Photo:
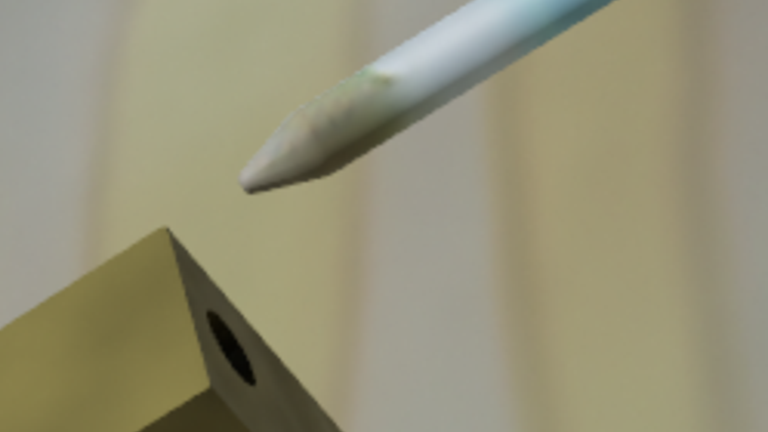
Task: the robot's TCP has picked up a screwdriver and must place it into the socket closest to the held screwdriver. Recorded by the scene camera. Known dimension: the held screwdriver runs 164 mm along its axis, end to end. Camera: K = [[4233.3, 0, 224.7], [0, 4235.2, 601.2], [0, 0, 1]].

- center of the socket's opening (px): (231, 347)
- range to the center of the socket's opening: 32.3 cm
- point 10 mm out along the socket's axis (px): (341, 279)
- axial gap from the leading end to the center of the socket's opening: 8 mm
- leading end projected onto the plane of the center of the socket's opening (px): (156, 241)
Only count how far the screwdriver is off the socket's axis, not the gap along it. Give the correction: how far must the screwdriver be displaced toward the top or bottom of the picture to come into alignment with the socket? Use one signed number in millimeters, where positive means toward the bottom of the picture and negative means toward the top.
+10 mm
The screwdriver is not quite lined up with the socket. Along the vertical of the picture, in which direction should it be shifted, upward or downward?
Downward
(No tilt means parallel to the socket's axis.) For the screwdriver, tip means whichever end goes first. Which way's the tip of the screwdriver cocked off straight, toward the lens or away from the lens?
Toward
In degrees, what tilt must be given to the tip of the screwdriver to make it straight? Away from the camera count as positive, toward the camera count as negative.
+11.5°
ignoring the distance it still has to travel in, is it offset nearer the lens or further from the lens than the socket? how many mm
nearer the lens, 2 mm
